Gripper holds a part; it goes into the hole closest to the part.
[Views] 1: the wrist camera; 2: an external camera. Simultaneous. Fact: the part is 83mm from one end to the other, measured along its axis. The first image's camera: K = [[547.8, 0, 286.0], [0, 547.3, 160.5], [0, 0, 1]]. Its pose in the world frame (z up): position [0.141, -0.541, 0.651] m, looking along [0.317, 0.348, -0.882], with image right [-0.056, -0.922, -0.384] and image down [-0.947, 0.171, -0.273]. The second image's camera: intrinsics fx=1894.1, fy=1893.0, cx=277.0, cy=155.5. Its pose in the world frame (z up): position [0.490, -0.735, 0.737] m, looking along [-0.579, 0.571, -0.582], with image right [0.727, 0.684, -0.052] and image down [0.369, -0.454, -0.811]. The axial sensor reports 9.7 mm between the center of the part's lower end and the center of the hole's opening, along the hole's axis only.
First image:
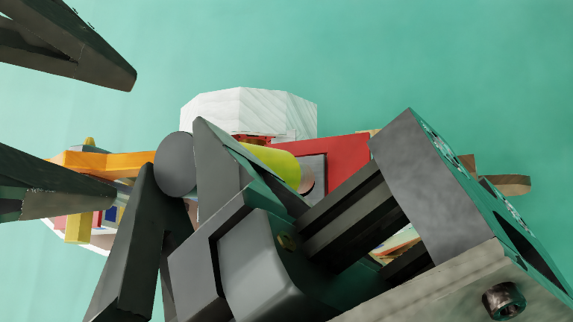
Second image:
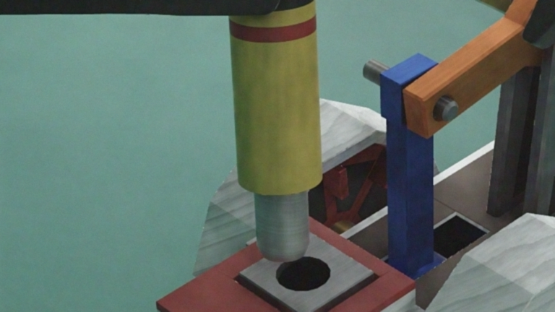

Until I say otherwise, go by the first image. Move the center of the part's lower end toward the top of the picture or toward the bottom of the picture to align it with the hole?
up

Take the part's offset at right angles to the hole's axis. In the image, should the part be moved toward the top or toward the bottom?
Top

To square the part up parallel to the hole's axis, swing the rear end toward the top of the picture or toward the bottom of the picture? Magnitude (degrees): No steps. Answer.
9.7° up

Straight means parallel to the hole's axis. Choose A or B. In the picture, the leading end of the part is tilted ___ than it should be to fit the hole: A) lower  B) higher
B

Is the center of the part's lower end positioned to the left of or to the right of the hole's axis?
right

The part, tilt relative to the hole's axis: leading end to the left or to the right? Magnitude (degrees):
9.6° right

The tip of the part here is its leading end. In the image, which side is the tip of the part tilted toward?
Right
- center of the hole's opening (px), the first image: [300, 182]
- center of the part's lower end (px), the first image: [303, 178]
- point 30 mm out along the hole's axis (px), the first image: [274, 165]
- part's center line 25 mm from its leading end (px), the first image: [273, 175]
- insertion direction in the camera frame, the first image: [0.38, 0.27, 0.88]
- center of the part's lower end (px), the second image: [283, 252]
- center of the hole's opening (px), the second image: [303, 273]
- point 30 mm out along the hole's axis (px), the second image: [298, 183]
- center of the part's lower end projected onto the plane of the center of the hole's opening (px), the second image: [285, 281]
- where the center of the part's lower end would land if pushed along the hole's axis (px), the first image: [311, 183]
